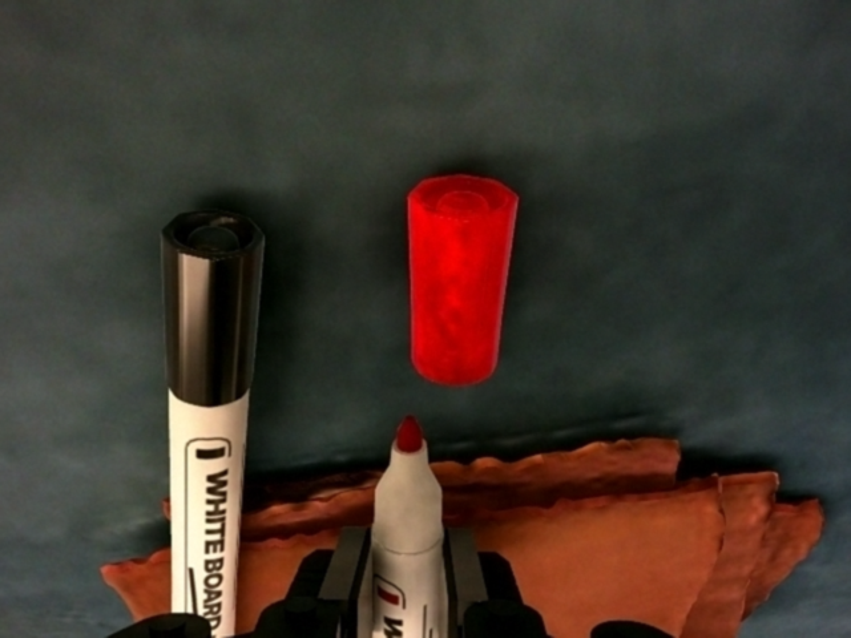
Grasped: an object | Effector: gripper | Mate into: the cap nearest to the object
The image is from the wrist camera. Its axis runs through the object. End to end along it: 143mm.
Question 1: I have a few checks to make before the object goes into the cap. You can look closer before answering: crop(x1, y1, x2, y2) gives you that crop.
crop(260, 250, 570, 560)
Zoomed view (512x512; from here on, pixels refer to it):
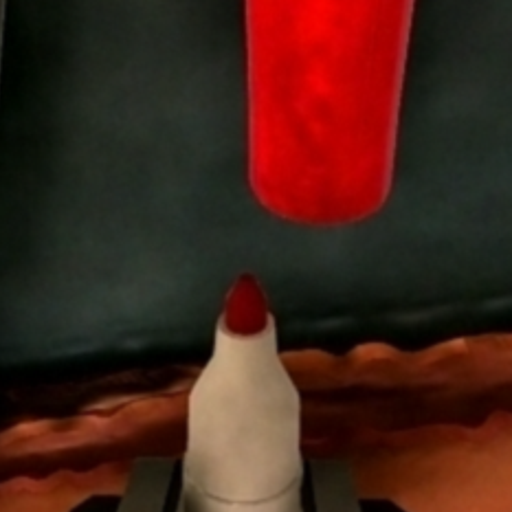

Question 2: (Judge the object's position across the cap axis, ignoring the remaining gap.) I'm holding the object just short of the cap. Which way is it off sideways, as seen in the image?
Left.

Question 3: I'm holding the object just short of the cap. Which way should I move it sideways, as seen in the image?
Right.

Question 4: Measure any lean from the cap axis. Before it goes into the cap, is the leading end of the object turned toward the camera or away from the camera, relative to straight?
away

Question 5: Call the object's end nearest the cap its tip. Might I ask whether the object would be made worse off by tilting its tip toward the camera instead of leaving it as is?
No

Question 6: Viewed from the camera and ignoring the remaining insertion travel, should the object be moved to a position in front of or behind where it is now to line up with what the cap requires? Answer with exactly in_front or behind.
behind

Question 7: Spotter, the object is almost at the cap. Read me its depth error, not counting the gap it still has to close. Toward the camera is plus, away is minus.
+2.9 mm
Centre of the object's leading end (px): [247, 277]
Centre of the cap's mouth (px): [320, 182]
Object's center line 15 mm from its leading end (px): [244, 387]
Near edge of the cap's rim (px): [320, 220]
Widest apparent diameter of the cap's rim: 124 px
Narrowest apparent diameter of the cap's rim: 73 px
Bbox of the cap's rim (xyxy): [258, 147, 382, 220]
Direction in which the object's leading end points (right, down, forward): [0.03, -0.90, -0.44]
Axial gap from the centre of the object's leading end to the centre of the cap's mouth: 11.0 mm
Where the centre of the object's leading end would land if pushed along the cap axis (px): [248, 196]
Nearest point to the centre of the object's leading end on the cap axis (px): [316, 262]
